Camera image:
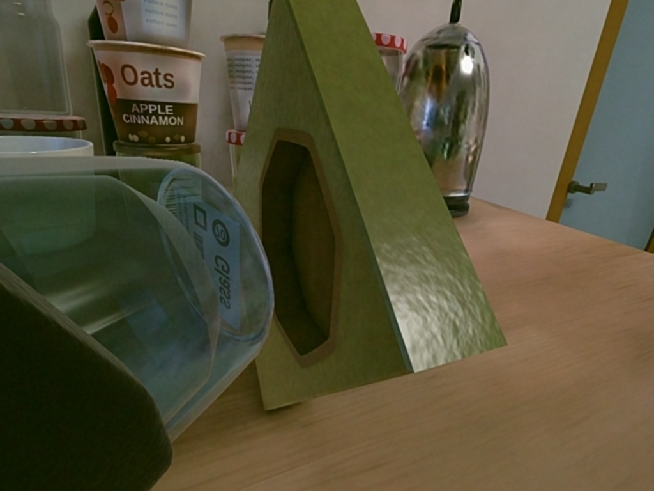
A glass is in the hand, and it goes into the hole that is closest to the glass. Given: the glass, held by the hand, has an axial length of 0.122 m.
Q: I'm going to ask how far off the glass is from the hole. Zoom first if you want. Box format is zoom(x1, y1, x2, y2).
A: zoom(0, 30, 380, 410)
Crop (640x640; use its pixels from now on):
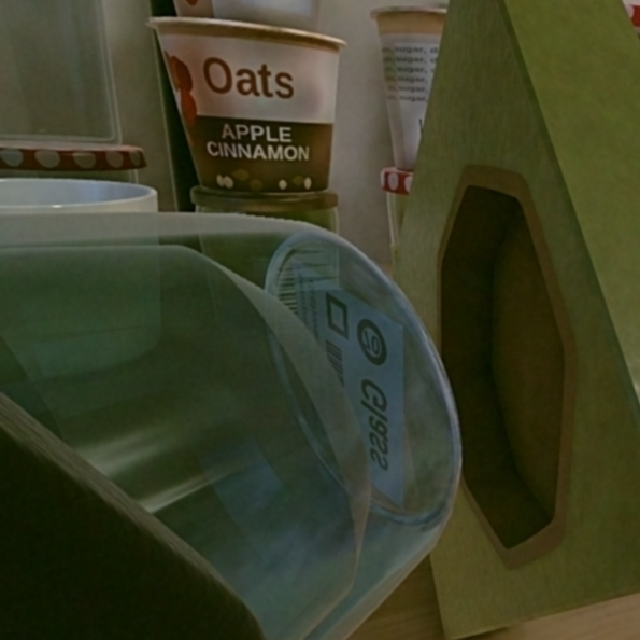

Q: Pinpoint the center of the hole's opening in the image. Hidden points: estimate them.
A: (486, 366)

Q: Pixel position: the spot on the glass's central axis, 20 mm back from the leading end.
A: (224, 441)

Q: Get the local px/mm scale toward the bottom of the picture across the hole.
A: 6.1

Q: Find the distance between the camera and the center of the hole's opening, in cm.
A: 10.0 cm

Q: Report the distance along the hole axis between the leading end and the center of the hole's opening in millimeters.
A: 20.6 mm

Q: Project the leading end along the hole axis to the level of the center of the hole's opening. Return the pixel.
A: (485, 369)

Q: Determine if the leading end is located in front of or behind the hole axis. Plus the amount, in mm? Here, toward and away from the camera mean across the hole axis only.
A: 0.6 mm behind

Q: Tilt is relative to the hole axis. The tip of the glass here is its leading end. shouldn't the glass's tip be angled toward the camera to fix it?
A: yes

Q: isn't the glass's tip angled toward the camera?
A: no

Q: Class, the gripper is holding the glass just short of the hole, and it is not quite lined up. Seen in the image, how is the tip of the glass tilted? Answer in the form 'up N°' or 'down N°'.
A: up 17°
